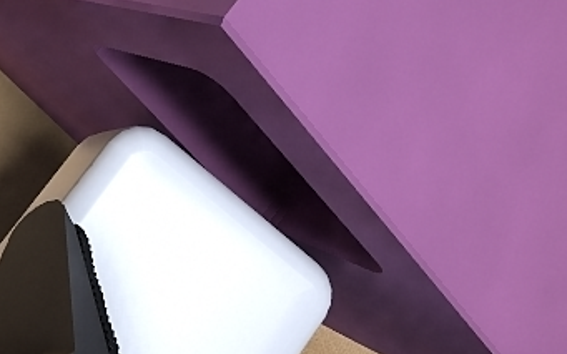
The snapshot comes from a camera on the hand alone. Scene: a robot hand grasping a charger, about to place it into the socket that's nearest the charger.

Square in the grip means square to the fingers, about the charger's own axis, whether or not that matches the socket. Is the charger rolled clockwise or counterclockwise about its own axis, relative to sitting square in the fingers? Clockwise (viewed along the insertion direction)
Counterclockwise
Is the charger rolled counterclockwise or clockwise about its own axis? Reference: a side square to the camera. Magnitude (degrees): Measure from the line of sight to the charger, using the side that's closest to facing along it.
Clockwise, 16 degrees
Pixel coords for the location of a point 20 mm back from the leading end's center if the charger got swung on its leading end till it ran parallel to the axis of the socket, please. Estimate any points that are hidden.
(126, 321)
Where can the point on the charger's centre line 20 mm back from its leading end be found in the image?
(127, 322)
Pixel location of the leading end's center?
(219, 197)
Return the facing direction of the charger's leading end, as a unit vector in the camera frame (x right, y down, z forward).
[0.59, -0.78, 0.21]
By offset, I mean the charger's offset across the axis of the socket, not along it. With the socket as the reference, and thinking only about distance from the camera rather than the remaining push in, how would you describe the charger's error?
Further from the camera than the target
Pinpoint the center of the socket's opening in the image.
(238, 161)
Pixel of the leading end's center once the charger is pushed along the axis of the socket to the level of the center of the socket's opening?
(228, 186)
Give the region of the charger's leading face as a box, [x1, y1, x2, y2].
[107, 114, 343, 277]
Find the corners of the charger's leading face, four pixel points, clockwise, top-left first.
(107, 125), (150, 114), (343, 277), (275, 264)
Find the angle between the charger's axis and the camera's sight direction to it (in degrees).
78 degrees
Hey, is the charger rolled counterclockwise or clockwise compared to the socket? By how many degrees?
Counterclockwise, 22 degrees
